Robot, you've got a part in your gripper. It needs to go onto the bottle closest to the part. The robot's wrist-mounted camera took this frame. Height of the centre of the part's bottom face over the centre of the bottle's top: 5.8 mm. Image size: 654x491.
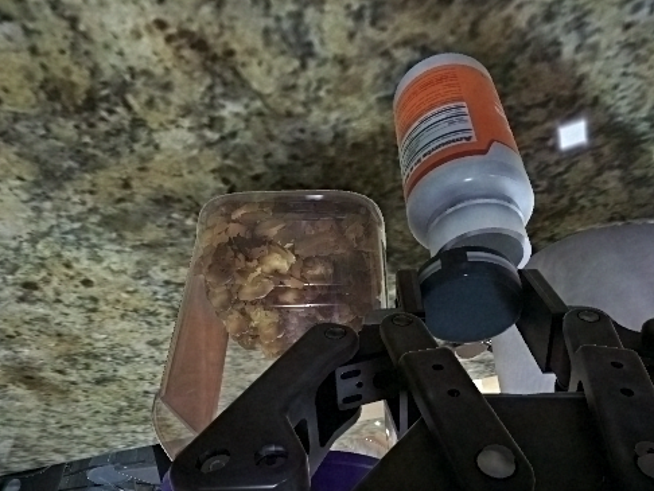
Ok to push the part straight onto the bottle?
Not yet. Swing the part's tail end 10 degrees to the far side, pivoting on its leading end. Shift the part 7.9 mm right and 4.3 mm to the near side. Then push it straight on.

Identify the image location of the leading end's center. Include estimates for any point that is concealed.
(464, 283)

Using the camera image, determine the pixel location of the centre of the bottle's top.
(481, 260)

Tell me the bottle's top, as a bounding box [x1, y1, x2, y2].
[432, 227, 531, 288]

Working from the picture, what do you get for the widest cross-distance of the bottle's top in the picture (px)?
100

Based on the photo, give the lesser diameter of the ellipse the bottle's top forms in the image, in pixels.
57

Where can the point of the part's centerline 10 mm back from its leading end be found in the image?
(468, 303)

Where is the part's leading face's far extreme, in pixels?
(472, 315)

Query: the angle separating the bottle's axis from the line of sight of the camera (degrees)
54

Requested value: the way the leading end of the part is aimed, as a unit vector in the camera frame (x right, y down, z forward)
[0.00, -0.70, 0.71]

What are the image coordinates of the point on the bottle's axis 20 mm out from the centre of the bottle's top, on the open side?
(492, 305)

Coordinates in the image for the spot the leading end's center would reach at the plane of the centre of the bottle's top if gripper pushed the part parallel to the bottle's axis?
(461, 271)

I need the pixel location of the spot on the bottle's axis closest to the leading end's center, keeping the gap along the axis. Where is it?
(484, 272)
